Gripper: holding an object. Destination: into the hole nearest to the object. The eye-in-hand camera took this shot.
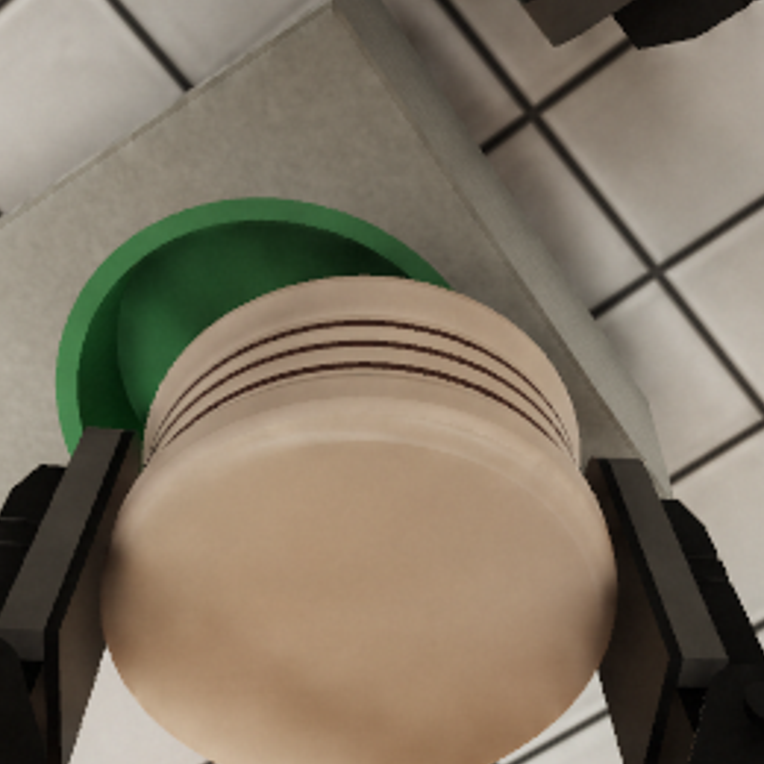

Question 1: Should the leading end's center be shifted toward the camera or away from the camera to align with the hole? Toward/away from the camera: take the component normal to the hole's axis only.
Away
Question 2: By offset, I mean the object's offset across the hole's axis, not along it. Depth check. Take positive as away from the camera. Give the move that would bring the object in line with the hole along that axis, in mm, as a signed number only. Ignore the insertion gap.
+5.1
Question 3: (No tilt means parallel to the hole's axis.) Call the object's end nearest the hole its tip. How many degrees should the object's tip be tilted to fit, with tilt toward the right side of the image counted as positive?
8.9°
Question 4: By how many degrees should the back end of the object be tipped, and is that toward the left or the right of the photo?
8.9°, toward the left.
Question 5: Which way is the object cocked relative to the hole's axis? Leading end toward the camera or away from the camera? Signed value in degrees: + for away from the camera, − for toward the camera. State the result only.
-5.6
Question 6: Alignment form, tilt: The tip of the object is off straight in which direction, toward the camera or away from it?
The tip is off straight by 5.6° toward the camera.
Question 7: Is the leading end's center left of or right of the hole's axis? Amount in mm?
Right, 15.6 mm
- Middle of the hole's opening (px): (274,411)
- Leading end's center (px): (363,460)
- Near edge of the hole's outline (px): (329,231)
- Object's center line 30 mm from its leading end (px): (361,626)
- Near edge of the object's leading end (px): (429,281)
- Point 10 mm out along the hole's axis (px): (260,444)
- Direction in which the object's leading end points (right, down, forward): [-0.04, -0.39, 0.92]
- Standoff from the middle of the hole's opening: 13.1 mm
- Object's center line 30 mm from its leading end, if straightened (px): (331,598)
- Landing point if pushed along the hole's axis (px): (373,414)
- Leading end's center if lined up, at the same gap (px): (255,456)
